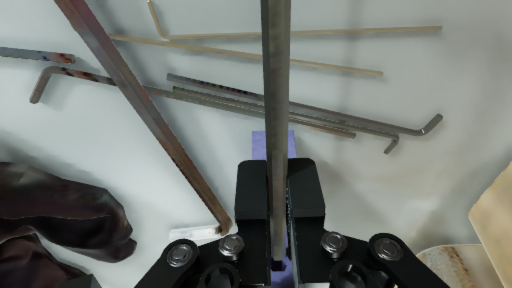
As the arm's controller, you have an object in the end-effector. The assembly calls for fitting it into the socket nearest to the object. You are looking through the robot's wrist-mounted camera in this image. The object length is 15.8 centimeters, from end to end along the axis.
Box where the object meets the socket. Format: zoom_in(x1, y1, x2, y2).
zoom_in(220, 188, 320, 288)
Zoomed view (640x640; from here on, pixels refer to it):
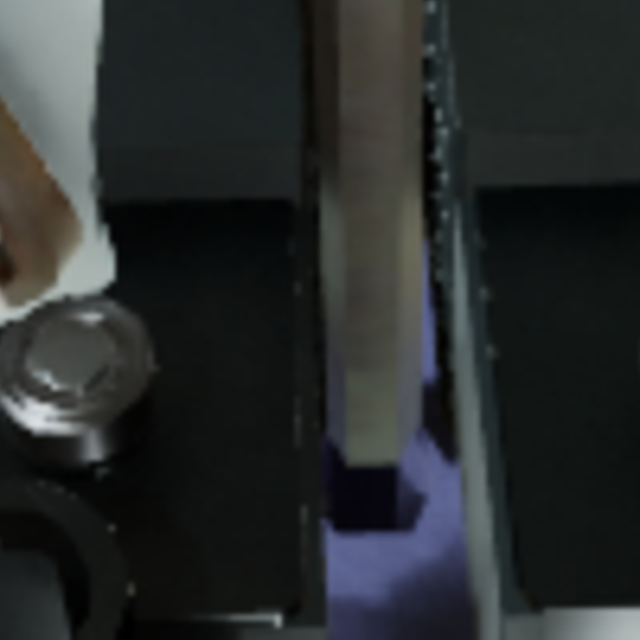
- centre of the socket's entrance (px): [370, 464]
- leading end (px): [370, 428]
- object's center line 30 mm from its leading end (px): [366, 49]
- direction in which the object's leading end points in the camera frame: [0.05, 0.77, 0.63]
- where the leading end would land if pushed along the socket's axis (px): [369, 463]

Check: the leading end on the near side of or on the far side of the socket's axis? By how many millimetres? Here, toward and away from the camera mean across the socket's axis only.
0.0 mm

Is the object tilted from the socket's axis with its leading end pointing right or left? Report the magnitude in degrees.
right, 2 degrees

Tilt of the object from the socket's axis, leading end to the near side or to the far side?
near side

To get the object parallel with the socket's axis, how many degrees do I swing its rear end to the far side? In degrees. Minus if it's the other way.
-7
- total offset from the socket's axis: 0.1 mm
